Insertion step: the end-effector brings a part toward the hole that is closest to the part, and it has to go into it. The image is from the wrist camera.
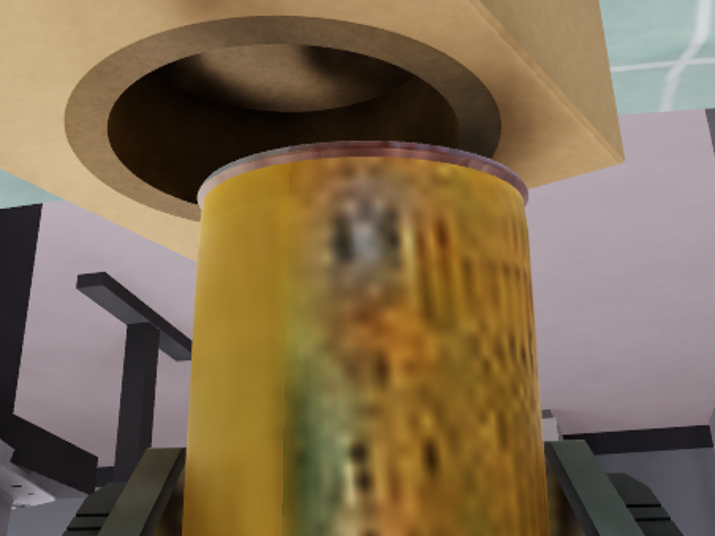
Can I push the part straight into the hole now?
No. Swing the part's tail end 8 deg to the near side, pivoting on its leading end. Move the part 11.9 mm left and 3.1 mm to the near side. Then guide it straight in.
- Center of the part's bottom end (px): [362, 197]
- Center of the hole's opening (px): [284, 143]
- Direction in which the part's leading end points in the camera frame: [0.00, -0.94, 0.34]
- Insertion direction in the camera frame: [-0.01, -0.88, 0.47]
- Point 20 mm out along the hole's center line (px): [282, 263]
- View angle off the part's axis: 72 deg
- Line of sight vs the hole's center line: 61 deg
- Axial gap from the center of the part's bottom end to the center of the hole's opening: 7.8 mm
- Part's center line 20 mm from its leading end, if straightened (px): [365, 321]
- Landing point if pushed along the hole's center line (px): [361, 152]
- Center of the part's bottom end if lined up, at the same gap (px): [284, 188]
